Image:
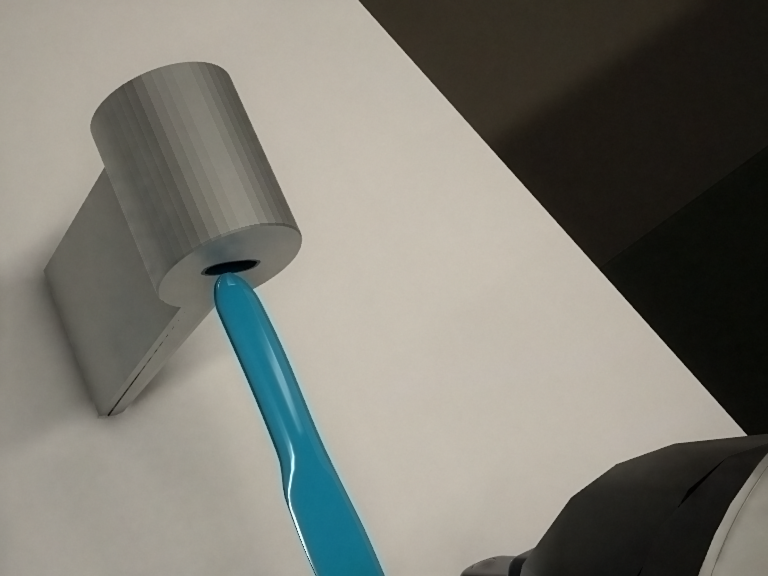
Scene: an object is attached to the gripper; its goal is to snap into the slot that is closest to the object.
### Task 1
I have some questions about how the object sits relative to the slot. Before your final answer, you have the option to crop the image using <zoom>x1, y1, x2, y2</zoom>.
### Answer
<zoom>130, 150, 390, 410</zoom>
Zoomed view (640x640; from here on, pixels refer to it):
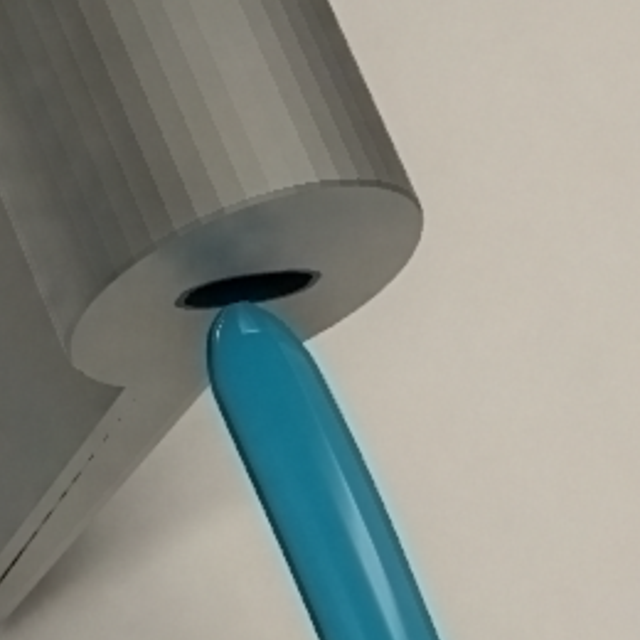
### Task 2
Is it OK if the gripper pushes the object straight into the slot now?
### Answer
No. Swing the object's back end 7° to the near side, pivoting on its leading end. Shift the object 1.9 mm right and 2.2 mm to the far side. Then guide it straight in.
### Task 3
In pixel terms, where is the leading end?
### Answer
x=234, y=306
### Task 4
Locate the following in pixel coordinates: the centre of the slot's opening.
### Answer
x=248, y=289
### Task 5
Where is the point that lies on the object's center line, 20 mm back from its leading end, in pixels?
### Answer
x=316, y=498
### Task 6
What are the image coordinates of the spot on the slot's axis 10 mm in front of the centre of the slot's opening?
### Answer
x=287, y=380
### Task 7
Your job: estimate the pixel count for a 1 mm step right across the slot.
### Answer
10.7
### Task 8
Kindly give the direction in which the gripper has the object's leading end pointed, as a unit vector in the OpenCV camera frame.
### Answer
[-0.40, -0.88, 0.23]
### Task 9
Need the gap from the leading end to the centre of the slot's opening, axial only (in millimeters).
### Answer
2.0
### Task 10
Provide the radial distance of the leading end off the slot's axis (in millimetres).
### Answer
2.9
